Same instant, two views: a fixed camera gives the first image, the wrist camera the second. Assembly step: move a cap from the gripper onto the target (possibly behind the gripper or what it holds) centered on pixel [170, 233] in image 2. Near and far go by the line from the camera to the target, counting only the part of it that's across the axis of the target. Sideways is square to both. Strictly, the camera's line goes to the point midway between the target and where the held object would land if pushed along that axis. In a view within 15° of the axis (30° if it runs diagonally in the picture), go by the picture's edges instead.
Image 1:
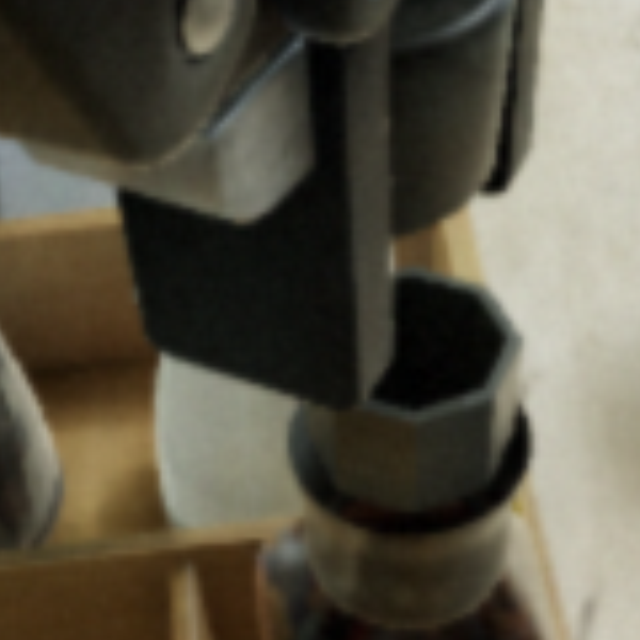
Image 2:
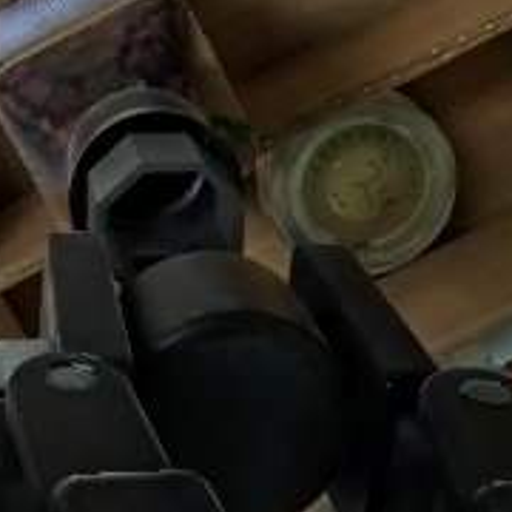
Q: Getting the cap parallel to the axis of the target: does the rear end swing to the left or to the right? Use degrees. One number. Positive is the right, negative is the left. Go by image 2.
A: 0

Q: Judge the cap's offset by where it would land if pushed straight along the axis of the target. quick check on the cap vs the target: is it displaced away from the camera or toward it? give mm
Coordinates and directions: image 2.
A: away from the camera, 7 mm
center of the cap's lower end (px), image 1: (345, 148)
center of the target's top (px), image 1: (412, 340)
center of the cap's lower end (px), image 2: (204, 352)
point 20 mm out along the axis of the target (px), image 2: (194, 291)
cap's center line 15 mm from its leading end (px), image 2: (228, 415)
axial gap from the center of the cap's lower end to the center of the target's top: 23 mm
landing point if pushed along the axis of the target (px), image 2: (175, 279)
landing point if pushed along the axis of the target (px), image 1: (346, 328)
